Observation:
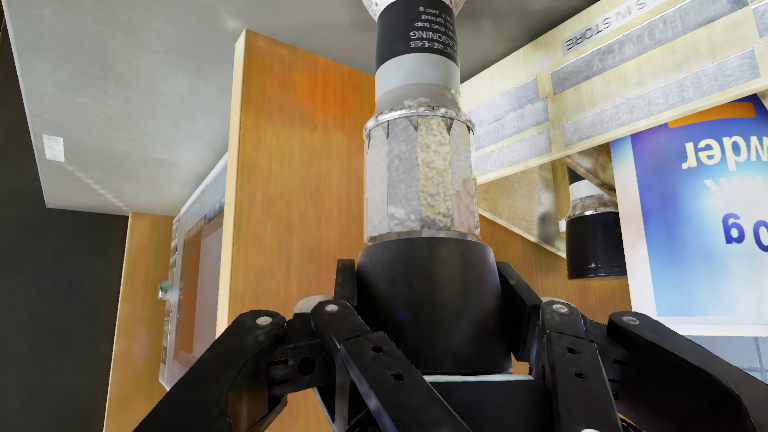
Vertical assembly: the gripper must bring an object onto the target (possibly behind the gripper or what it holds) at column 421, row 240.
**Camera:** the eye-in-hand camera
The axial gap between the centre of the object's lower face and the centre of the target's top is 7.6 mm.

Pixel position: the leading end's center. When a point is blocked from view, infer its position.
(424, 252)
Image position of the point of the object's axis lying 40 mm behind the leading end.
(428, 361)
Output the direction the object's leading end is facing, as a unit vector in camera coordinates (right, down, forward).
[-0.01, -0.96, 0.29]
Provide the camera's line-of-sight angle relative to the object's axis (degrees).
78°
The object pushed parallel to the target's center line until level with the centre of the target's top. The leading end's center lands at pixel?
(423, 233)
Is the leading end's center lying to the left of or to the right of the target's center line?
right
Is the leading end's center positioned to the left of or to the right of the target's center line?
right
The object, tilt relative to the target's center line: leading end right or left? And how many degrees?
0°
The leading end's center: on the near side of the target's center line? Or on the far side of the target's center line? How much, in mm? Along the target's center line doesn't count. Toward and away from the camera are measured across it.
Hard to tell from this view: probably between 27.0 mm to the near side and 16.0 mm to the near side. A closer look or another angle would help.
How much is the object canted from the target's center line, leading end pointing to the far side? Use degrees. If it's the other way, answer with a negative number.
4
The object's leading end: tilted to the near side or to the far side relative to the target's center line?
far side
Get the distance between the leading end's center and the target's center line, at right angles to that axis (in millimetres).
18.3 mm
